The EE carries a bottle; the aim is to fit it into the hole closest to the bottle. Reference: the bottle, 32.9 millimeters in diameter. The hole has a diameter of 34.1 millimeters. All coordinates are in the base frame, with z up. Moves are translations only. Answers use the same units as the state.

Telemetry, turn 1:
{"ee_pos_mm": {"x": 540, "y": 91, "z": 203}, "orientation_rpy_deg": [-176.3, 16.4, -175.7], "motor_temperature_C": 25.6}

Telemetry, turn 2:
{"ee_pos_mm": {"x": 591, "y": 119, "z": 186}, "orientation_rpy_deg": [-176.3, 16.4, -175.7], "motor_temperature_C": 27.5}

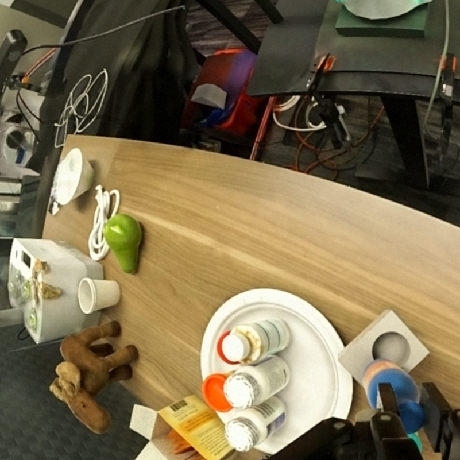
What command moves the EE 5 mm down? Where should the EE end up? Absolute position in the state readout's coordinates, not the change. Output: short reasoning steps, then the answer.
Now at {"x": 591, "y": 119, "z": 186}
Move by {"x": 0, "y": 0, "z": -5}
x: 591 + 0 = 591
y: 119 + 0 = 119
z: 186 - 5 = 181
Final answer: {"x": 591, "y": 119, "z": 181}
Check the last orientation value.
[-176.3, 16.4, -175.7]
